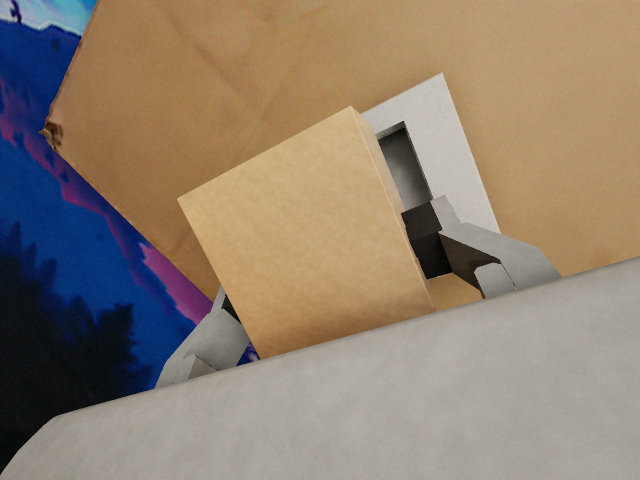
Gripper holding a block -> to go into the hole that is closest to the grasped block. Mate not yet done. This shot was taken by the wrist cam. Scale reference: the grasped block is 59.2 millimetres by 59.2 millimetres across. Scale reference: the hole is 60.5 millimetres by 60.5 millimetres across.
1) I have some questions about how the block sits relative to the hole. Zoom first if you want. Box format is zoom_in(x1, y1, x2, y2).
zoom_in(200, 0, 590, 390)
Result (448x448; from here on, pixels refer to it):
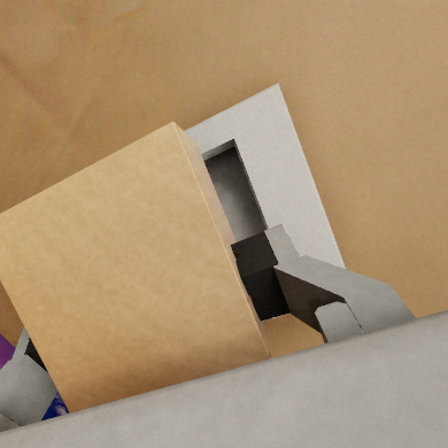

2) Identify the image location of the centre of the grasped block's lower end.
(157, 246)

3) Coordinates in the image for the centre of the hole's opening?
(192, 236)

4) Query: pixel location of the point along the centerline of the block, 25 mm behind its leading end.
(143, 259)

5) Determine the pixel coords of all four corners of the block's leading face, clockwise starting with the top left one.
(66, 208), (196, 143), (254, 286), (124, 330)

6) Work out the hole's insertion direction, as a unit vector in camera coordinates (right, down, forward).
[0.27, -0.20, 0.94]

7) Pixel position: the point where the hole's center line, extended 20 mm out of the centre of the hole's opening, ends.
(185, 241)

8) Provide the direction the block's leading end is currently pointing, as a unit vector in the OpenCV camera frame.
[0.24, -0.26, 0.93]

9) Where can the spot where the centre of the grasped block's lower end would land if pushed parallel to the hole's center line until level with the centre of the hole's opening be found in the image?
(164, 242)

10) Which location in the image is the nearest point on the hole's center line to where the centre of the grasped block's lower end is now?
(187, 239)

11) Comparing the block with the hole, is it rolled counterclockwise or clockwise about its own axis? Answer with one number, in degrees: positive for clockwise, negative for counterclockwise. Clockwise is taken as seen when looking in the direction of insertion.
0

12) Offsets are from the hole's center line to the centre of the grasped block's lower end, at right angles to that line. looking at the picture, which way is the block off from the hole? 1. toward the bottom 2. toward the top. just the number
1

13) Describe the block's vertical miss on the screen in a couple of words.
Too far down

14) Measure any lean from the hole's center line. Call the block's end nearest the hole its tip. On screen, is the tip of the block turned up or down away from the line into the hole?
up

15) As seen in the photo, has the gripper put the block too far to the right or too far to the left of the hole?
It has put it too far to the left.
